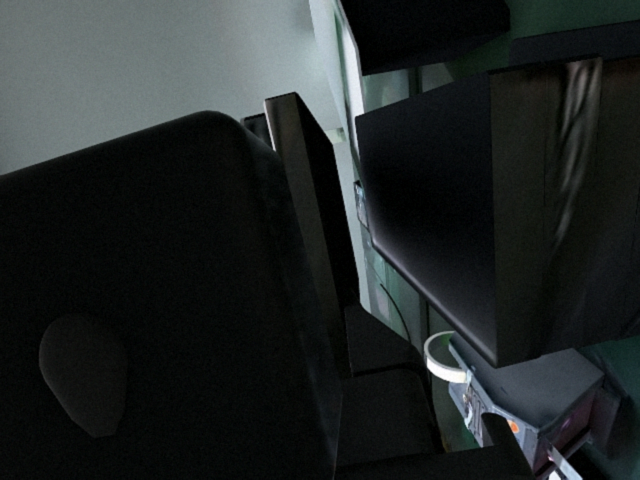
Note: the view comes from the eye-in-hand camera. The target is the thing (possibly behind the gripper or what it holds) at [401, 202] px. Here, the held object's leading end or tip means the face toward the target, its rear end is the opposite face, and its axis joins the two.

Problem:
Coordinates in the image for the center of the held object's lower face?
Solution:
(343, 231)
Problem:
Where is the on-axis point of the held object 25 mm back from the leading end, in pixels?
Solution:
(312, 237)
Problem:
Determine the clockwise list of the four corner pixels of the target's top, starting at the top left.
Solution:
(353, 116), (489, 67), (497, 375), (371, 247)
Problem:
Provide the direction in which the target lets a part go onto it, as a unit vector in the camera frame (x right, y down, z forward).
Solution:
[0.98, -0.21, 0.08]
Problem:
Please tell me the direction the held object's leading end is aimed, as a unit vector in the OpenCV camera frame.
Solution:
[0.97, -0.18, -0.13]
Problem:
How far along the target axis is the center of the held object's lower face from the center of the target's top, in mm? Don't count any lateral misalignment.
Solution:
55.9 mm
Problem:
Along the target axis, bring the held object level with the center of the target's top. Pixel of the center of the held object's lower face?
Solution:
(412, 217)
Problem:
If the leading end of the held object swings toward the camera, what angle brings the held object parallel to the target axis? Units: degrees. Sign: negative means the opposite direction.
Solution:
-12
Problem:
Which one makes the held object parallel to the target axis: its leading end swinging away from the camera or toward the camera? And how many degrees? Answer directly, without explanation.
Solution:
Away, 12 degrees
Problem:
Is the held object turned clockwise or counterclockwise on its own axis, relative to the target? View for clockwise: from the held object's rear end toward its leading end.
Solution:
Counterclockwise
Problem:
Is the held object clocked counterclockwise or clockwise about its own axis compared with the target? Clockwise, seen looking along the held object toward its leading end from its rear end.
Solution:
Counterclockwise
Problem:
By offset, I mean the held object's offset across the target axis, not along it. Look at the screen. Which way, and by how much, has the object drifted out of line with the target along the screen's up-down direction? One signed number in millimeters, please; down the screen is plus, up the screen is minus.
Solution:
+14.0 mm
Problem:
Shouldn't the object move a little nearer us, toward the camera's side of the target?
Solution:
No
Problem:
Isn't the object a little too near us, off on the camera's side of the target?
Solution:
Yes
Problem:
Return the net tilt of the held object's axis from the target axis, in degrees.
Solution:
12 degrees
